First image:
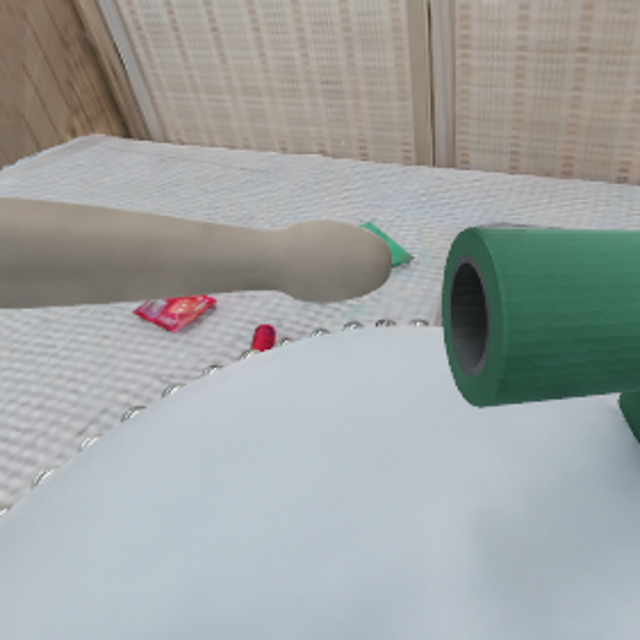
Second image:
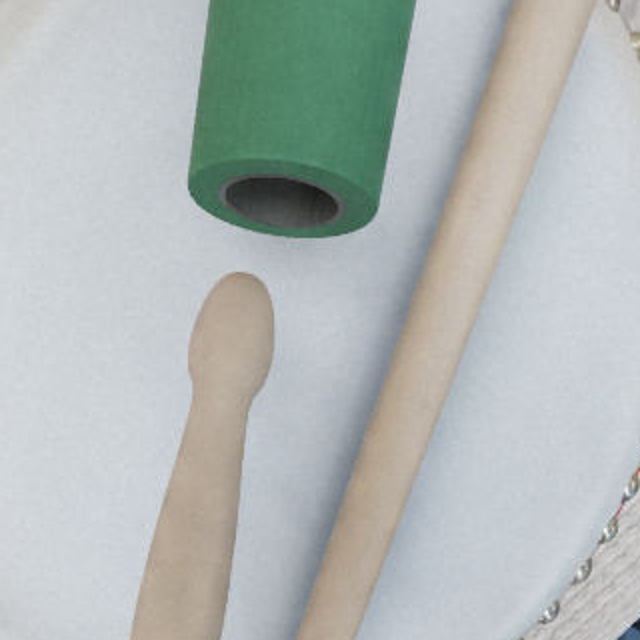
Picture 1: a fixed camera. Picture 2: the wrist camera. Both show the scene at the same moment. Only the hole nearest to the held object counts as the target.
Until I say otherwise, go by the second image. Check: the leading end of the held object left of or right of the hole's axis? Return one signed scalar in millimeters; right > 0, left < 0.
-3.8
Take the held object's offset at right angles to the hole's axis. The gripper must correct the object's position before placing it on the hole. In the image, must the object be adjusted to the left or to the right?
To the right
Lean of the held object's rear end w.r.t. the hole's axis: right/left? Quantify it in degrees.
3 degrees left
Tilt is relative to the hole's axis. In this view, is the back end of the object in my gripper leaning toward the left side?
Yes
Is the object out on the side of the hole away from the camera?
No
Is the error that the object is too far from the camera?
No
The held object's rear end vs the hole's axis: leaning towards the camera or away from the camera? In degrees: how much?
1 degree towards
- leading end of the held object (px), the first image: [391, 263]
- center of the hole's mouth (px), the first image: [466, 315]
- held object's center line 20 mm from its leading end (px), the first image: [263, 259]
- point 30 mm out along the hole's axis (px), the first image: [284, 323]
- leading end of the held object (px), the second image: [245, 274]
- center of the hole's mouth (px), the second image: [281, 202]
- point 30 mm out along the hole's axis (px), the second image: [250, 404]
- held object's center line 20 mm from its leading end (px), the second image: [219, 412]
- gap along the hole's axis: 13.1 mm
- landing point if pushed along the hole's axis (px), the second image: [260, 177]
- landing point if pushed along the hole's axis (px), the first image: [466, 262]
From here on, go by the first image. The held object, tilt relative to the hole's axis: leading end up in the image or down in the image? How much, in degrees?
2 degrees down
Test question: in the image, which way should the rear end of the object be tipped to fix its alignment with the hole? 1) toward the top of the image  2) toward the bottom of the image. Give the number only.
2
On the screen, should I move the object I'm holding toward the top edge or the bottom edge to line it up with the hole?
bottom
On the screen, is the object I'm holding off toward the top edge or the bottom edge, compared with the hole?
top
